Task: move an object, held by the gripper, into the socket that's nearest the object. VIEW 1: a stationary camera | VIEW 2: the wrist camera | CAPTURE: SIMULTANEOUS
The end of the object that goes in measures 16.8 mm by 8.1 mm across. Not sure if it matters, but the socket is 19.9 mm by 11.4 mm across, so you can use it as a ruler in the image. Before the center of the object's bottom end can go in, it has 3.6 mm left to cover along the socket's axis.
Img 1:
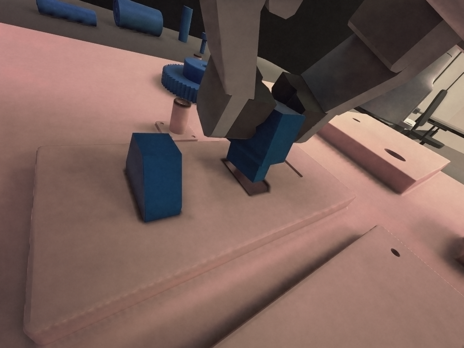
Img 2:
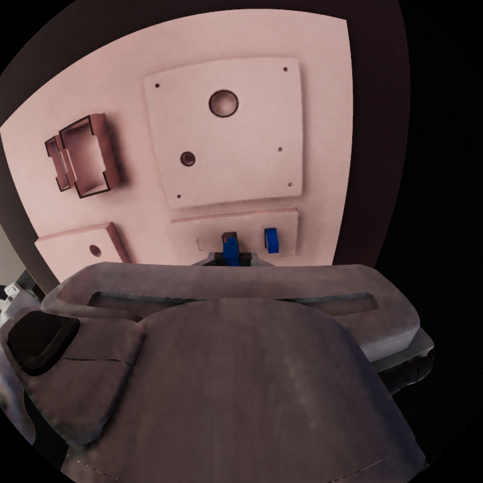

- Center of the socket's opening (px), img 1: (246, 174)
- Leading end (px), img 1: (246, 168)
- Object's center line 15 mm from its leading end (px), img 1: (259, 132)
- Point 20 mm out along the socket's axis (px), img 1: (267, 131)
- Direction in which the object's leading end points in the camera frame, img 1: [-0.27, 0.80, 0.53]
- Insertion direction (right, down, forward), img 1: [-0.32, 0.74, 0.59]
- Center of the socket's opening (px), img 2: (230, 242)
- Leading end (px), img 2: (232, 244)
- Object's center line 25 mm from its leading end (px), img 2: (232, 264)
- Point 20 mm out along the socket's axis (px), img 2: (229, 256)
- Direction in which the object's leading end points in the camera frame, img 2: [-0.04, -0.66, 0.75]
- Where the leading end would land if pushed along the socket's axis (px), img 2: (232, 241)
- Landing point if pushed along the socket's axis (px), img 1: (242, 175)

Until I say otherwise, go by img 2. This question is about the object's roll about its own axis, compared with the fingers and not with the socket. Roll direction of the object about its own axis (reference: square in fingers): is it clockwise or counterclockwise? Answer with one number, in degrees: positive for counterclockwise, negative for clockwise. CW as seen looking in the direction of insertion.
11

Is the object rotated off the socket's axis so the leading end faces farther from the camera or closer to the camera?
Closer

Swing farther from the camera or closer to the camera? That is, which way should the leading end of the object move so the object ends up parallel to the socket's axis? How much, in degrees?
Farther, 6°

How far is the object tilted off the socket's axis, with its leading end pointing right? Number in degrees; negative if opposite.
-1

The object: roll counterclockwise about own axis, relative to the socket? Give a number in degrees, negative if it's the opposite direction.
3
